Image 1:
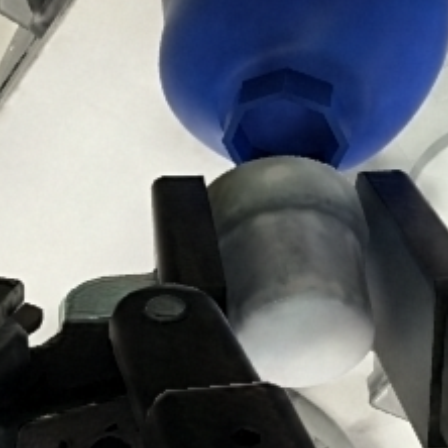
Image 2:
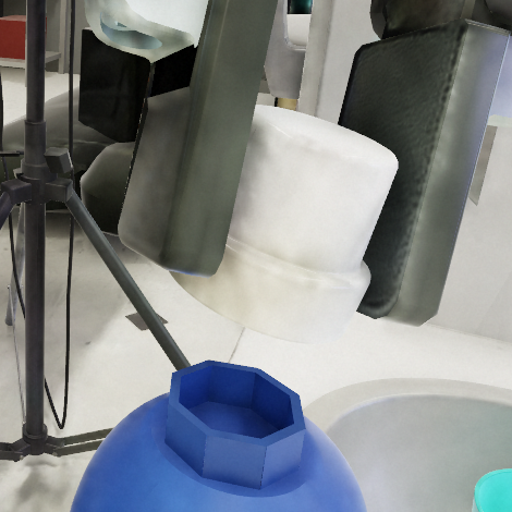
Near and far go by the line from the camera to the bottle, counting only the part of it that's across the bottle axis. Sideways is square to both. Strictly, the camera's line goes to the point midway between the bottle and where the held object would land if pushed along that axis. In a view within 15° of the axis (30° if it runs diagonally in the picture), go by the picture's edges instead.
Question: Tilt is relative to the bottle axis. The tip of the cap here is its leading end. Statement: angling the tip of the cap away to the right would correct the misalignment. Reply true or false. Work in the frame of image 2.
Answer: true

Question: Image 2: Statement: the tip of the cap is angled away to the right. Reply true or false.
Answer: false
